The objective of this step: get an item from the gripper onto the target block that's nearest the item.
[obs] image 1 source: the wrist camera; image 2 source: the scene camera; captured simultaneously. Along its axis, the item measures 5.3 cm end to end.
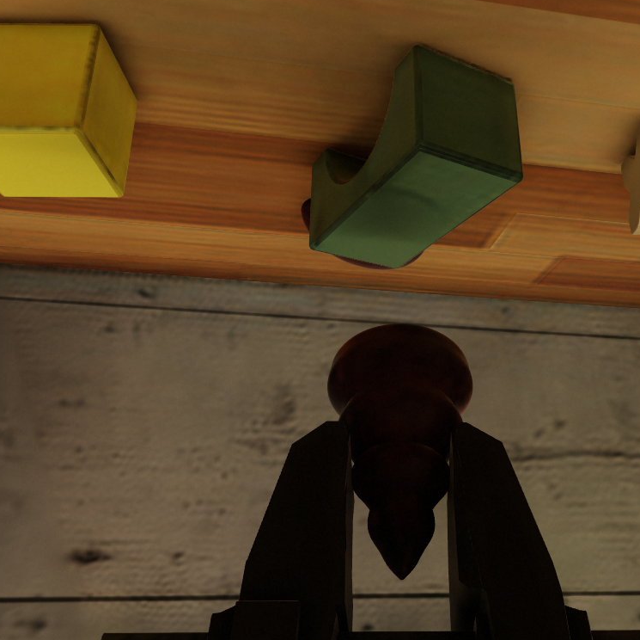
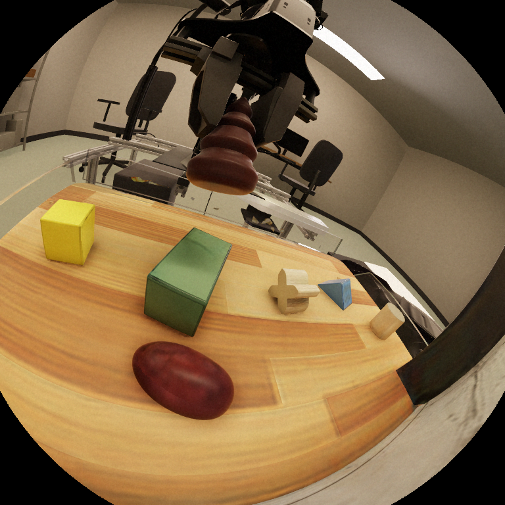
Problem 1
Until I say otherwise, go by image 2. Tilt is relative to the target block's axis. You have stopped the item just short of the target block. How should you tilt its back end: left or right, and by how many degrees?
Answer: Right, 9°

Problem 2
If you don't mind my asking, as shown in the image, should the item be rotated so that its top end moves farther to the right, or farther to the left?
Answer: Its top end should move 9° farther to the right.

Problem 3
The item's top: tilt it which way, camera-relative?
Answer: Toward the camera.

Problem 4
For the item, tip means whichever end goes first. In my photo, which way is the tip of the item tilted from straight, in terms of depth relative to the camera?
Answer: Toward the camera

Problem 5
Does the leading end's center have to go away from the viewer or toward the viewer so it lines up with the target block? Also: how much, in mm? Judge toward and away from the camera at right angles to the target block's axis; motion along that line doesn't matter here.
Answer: 0.4 mm away

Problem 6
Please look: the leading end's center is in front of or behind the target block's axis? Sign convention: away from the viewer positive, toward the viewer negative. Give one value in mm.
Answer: -0.4
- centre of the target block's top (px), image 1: [406, 219]
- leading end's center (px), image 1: [399, 363]
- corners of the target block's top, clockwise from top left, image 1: [306, 250], [418, 145], [527, 180], [398, 271]
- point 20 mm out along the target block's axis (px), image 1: [407, 290]
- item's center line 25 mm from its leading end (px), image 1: [400, 452]
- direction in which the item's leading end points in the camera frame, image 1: [0.00, -0.68, 0.73]
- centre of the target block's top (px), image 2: [198, 256]
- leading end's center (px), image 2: [218, 188]
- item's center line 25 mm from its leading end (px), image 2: [231, 140]
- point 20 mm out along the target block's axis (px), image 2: [209, 224]
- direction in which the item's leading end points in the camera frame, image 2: [-0.21, 0.97, 0.11]
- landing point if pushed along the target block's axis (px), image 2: [194, 255]
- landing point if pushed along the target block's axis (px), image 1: [398, 218]
